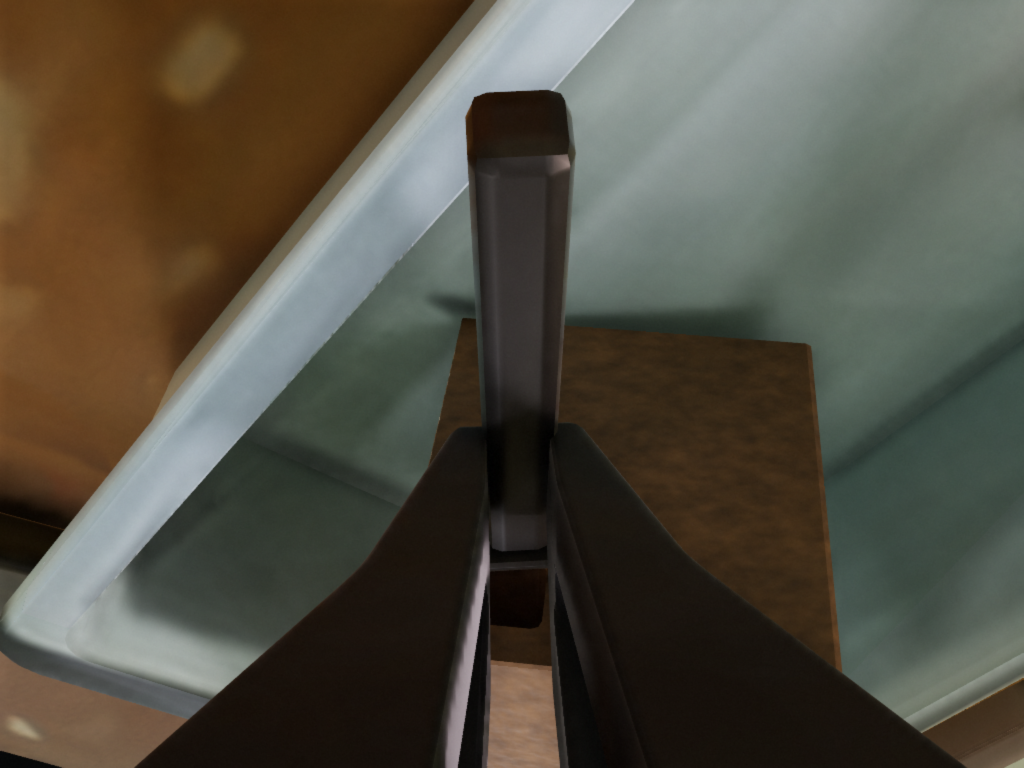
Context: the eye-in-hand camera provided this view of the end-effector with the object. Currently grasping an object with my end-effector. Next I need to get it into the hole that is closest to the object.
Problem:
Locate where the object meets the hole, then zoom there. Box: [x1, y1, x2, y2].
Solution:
[280, 240, 760, 720]
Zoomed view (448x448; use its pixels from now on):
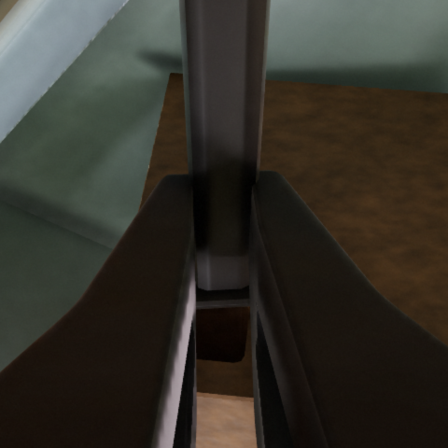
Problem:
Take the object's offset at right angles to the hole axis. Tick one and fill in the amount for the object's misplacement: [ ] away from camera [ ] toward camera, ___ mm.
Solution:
Away from camera, 3.5 mm
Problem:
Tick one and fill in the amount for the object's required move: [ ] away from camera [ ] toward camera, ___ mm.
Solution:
Toward camera, 3.5 mm
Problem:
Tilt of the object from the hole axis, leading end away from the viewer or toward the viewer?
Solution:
away
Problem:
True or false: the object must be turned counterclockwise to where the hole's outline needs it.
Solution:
False
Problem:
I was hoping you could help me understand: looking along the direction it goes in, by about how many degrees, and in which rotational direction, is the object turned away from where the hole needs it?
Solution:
10° counterclockwise
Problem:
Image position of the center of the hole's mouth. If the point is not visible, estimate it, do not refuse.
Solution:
(197, 326)
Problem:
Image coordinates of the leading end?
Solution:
(210, 280)
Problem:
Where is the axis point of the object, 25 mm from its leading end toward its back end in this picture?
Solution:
(208, 186)
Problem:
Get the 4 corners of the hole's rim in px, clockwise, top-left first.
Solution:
(153, 291), (251, 300), (243, 363), (140, 353)
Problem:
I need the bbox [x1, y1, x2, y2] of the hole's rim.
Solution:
[140, 291, 251, 363]
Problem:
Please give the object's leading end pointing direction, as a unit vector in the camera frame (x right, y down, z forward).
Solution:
[0.00, 0.50, 0.86]
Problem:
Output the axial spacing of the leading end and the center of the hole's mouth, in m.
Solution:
0.0046 m
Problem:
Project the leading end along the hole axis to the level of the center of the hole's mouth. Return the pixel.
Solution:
(210, 303)
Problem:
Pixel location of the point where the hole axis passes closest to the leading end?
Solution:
(196, 303)
